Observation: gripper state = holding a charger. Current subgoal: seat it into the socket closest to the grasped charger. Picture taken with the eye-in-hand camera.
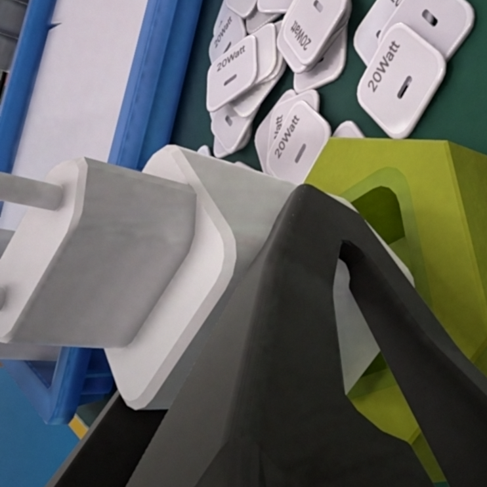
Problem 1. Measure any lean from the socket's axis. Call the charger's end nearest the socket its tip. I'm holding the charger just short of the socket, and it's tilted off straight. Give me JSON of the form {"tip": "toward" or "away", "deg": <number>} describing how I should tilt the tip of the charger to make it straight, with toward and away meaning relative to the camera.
{"tip": "toward", "deg": 8}
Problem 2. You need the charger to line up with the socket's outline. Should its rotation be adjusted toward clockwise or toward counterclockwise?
It should be adjusted toward clockwise.
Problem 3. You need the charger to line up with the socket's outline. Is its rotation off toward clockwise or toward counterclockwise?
It's off toward counterclockwise.
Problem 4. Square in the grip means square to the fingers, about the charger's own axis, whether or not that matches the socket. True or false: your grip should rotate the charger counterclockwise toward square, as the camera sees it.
False
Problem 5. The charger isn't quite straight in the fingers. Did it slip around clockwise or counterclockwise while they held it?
It slipped around counterclockwise, 14 degrees.
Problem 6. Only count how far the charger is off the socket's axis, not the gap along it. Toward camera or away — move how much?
5 mm away from the camera.
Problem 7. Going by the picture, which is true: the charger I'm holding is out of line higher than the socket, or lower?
lower
